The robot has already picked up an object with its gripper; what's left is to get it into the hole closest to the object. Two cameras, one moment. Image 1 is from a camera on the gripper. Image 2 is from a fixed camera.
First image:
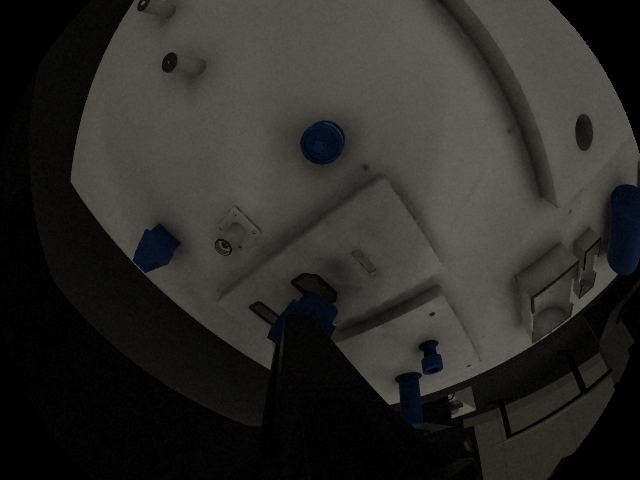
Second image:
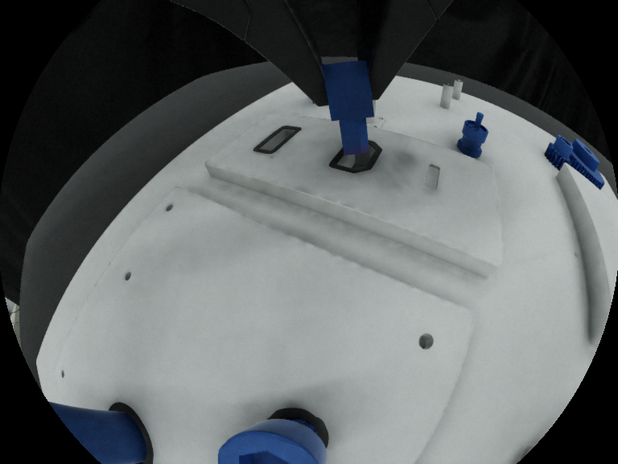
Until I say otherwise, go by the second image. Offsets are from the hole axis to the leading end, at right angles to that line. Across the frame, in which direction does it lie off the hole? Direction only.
left
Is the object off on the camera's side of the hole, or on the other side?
the camera's side
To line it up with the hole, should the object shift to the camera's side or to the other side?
the other side
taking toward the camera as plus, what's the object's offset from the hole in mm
+4 mm
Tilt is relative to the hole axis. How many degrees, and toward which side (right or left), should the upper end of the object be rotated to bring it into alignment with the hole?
7.3° to the right
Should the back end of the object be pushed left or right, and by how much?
Right, 7.3°
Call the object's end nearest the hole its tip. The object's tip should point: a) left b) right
a
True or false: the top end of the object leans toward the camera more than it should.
False
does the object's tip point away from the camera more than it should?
no
